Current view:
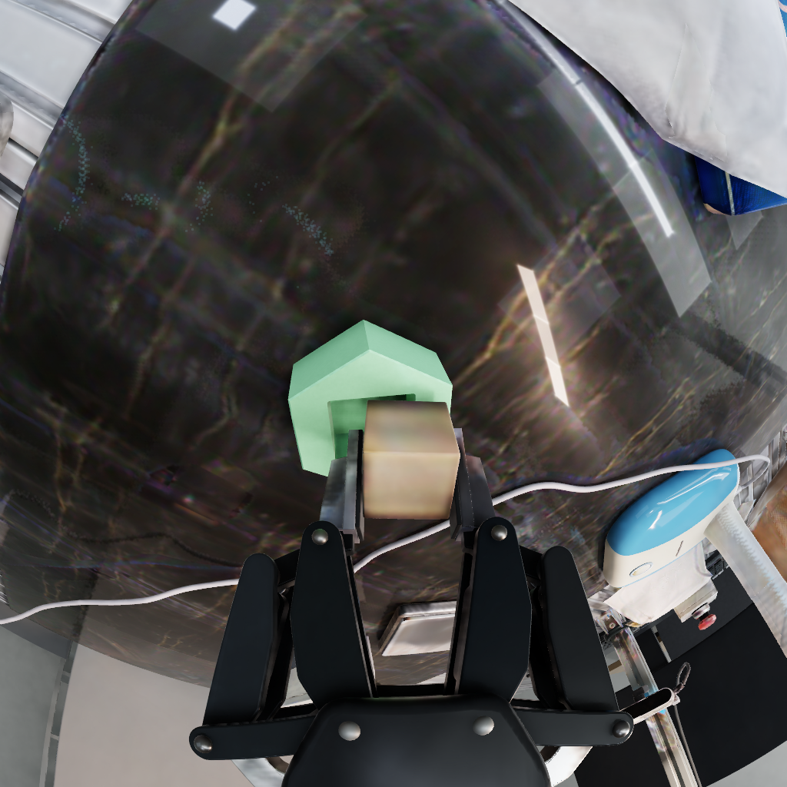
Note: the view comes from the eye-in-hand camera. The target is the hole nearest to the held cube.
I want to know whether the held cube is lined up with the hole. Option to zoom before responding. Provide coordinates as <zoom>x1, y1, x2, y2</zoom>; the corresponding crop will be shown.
<zoom>290, 310, 570, 590</zoom>
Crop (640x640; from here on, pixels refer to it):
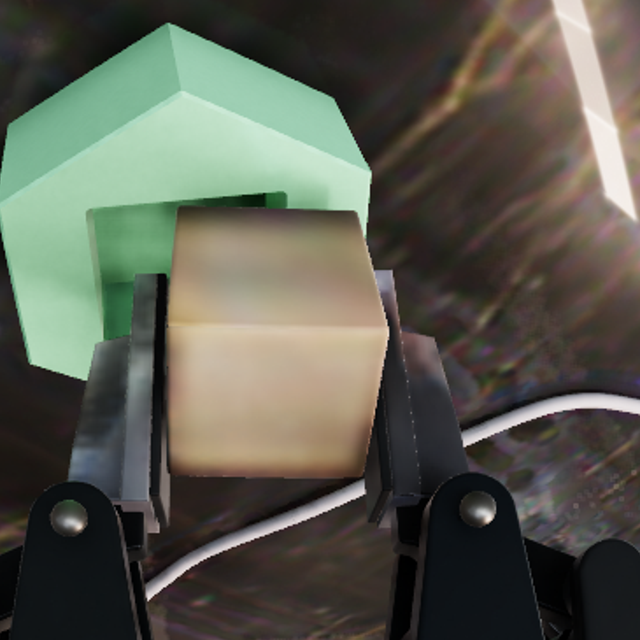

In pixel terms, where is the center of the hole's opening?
[190, 276]

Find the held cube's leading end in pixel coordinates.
[263, 279]

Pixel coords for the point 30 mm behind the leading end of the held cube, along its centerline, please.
[270, 392]

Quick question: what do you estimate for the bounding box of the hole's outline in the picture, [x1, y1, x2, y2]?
[84, 190, 287, 352]

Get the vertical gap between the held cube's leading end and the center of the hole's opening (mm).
3 mm

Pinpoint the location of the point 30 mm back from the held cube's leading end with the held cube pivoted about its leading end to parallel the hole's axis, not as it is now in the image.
[296, 404]

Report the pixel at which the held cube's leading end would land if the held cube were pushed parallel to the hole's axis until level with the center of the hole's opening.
[260, 267]

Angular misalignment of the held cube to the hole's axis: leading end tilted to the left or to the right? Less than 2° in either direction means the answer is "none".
Right

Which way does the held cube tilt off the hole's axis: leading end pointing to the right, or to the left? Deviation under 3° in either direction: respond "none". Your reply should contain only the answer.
Right

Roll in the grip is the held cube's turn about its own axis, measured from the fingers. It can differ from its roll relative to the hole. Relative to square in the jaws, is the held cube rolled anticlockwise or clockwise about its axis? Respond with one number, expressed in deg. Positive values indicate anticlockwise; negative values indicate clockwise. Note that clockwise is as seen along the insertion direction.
-3

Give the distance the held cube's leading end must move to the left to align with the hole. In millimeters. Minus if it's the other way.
12

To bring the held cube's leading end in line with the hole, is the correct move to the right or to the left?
Left

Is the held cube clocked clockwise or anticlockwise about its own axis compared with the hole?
Clockwise

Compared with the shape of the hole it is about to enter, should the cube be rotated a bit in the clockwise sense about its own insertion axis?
No

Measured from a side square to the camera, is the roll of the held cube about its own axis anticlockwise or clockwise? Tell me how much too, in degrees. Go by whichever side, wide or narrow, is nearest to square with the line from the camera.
Clockwise, 7°

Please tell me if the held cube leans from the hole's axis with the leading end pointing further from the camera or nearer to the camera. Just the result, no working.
Further
